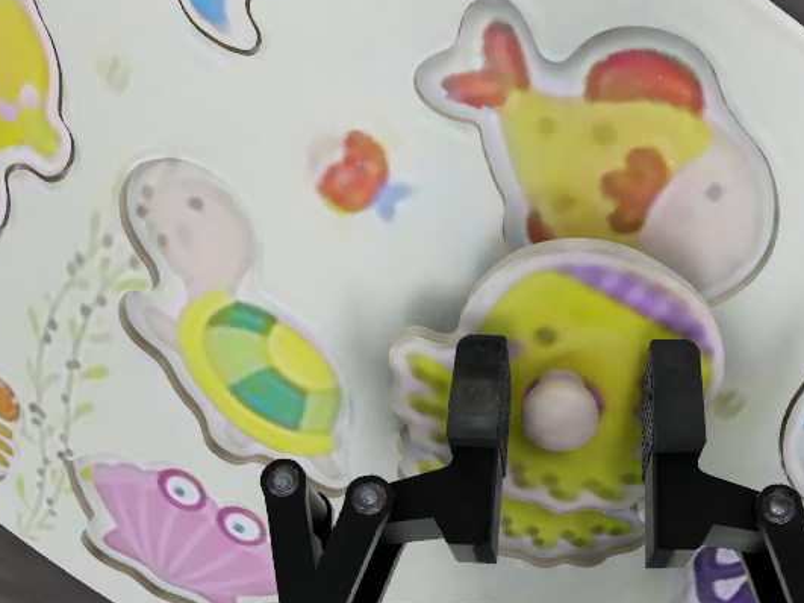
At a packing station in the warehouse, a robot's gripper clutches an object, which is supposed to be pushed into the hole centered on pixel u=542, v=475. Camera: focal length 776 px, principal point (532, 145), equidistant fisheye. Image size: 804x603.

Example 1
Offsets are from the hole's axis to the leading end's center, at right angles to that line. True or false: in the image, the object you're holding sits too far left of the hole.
False
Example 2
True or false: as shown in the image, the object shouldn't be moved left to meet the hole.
False
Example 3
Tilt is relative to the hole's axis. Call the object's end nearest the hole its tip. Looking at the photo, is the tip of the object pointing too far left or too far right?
It's pointing too far right.
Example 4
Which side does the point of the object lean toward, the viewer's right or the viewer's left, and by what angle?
The viewer's right, 2°
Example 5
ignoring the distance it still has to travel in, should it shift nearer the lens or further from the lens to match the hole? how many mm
further from the lens, 30 mm
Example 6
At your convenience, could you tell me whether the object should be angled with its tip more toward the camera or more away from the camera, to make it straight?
Away
